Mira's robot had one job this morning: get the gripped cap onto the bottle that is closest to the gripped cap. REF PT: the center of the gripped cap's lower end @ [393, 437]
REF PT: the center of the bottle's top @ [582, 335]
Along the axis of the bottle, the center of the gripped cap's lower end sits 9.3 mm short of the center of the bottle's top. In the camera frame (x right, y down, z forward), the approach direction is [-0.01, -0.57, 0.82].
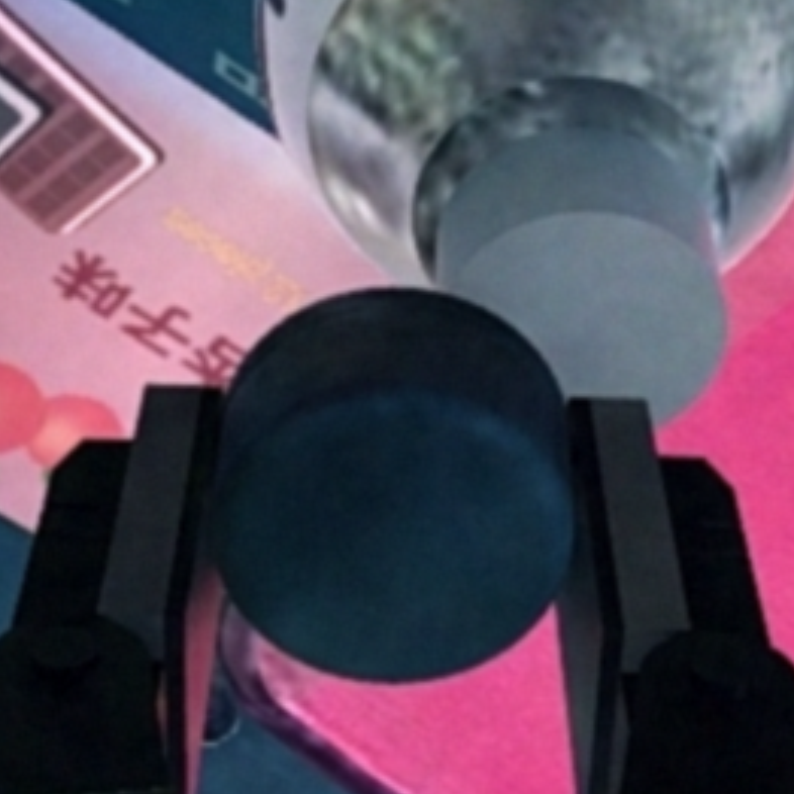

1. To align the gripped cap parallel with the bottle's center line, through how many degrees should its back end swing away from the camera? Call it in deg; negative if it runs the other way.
4.9
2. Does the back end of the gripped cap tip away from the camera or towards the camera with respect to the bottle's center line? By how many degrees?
towards, 4.9°
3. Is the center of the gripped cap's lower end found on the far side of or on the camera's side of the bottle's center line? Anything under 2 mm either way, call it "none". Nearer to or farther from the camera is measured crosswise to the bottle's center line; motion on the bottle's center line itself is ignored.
far side
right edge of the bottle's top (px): [729, 328]
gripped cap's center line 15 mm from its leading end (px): [392, 531]
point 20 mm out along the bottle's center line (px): [596, 468]
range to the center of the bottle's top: 22.5 cm
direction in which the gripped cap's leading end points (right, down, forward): [-0.01, -0.50, 0.87]
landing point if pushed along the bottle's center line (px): [394, 376]
